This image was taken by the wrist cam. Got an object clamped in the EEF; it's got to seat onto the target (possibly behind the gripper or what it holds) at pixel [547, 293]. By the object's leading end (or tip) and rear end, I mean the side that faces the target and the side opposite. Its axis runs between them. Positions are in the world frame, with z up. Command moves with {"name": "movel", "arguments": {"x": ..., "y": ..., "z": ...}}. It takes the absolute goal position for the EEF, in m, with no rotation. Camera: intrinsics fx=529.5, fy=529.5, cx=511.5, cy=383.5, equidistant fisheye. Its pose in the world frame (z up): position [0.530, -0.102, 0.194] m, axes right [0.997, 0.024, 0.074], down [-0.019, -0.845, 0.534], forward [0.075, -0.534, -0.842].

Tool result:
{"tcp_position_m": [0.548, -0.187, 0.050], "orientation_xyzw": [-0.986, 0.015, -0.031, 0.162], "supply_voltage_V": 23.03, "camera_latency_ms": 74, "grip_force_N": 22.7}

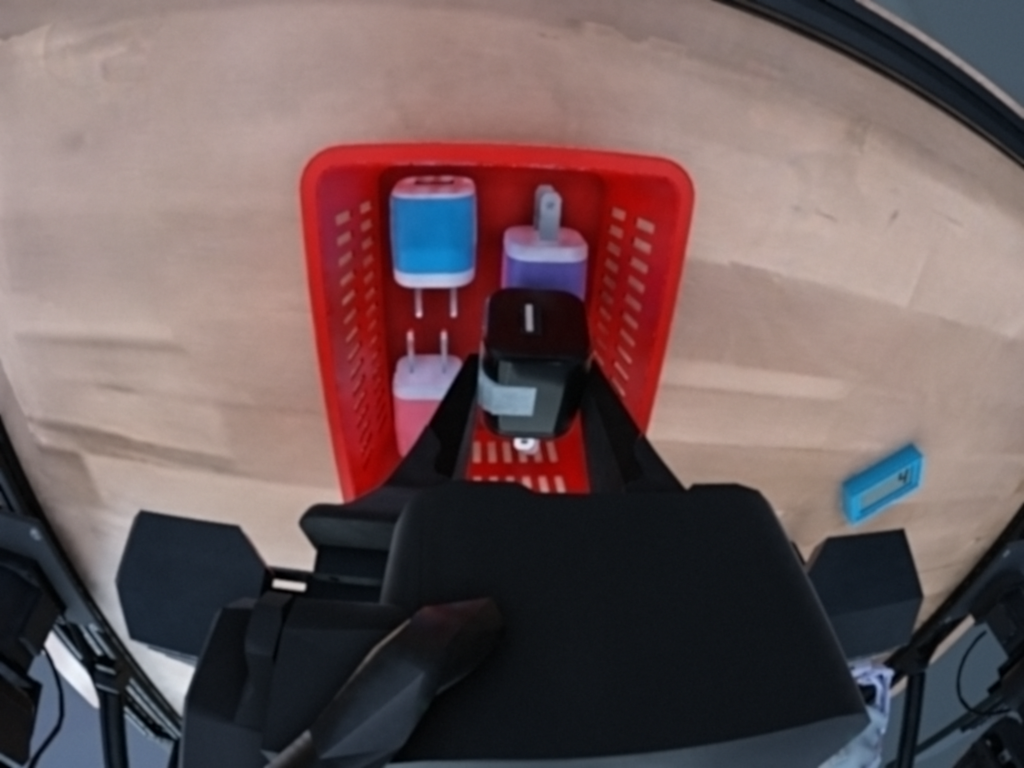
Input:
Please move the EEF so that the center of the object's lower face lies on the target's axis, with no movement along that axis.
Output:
{"name": "movel", "arguments": {"x": 0.554, "y": -0.177, "z": 0.050}}
